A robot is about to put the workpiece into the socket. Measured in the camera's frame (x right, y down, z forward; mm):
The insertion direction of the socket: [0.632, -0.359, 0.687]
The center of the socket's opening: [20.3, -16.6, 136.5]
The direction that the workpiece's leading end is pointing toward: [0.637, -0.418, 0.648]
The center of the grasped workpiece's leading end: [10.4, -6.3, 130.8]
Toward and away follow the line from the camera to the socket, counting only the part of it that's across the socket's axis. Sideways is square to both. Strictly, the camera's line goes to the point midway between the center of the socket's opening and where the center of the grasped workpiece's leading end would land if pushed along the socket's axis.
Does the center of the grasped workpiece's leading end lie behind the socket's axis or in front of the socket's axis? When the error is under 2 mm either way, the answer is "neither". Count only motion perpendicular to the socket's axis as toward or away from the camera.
Behind

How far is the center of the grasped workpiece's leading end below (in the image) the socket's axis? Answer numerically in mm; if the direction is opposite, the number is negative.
4.1

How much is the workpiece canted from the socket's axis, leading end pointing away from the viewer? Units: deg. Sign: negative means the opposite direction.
-2.8

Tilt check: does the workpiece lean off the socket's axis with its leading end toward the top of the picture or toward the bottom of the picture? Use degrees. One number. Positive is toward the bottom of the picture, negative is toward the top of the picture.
-2.9
